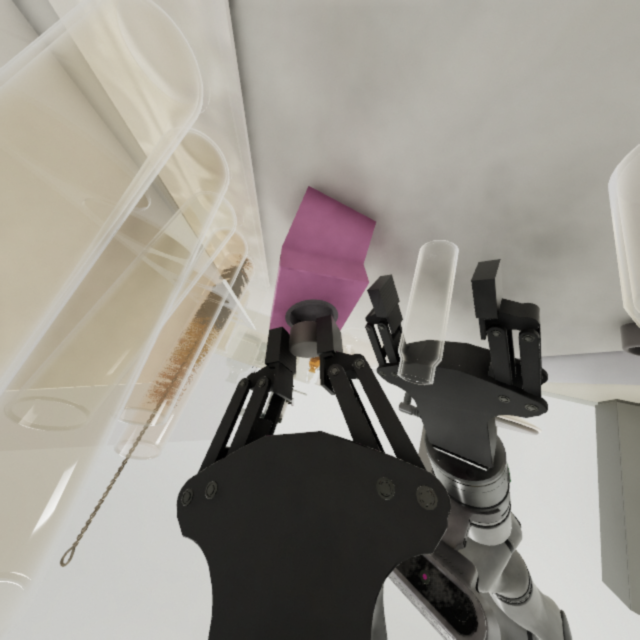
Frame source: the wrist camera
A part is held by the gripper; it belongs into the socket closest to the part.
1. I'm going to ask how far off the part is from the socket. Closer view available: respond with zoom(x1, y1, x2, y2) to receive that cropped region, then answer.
zoom(250, 280, 360, 390)
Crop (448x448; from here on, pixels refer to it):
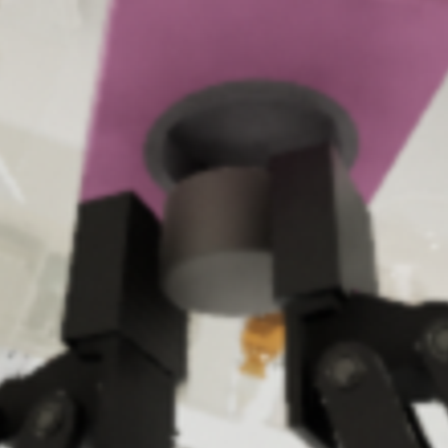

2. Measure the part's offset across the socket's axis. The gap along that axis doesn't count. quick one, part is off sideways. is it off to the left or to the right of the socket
to the left

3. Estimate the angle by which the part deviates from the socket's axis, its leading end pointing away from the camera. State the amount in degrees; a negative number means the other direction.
-4

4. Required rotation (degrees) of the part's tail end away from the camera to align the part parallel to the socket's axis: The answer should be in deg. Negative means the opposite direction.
-4
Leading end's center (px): (237, 205)
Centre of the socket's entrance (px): (252, 154)
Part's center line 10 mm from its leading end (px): (238, 271)
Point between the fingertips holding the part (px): (229, 206)
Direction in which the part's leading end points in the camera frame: [-0.04, -0.83, 0.56]
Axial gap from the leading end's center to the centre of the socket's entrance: 8.8 mm
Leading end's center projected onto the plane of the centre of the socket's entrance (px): (235, 155)
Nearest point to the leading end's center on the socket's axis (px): (255, 204)
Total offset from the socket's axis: 2.4 mm
